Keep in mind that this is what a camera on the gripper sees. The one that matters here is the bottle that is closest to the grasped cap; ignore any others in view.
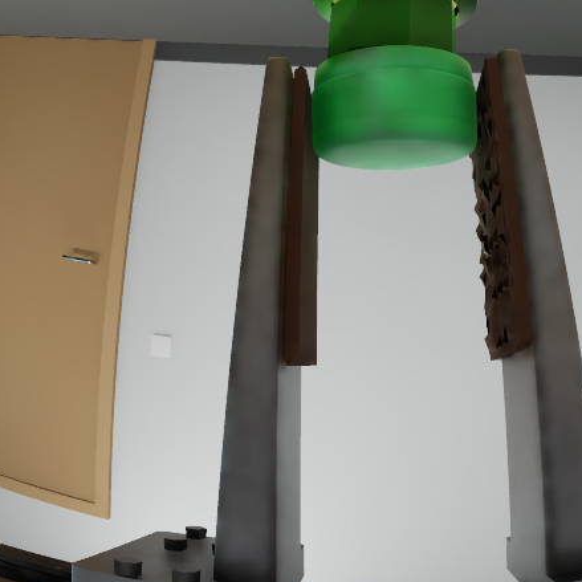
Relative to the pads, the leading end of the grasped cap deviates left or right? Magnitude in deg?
right, 1°
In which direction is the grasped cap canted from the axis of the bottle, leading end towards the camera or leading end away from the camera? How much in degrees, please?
0°
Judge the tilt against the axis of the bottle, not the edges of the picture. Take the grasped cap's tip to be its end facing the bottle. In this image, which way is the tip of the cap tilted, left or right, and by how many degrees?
Left, 4 degrees
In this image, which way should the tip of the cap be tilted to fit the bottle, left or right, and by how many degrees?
Right, 4 degrees
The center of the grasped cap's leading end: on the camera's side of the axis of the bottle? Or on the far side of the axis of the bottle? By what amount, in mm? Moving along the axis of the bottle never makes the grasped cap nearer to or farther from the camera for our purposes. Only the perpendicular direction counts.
camera's side, 0.5 mm
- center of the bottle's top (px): (393, 69)
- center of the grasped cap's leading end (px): (393, 75)
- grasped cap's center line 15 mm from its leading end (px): (395, 154)
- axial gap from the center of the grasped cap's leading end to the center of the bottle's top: 1.4 mm
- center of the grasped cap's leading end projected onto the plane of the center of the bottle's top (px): (393, 68)
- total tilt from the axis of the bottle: 4°
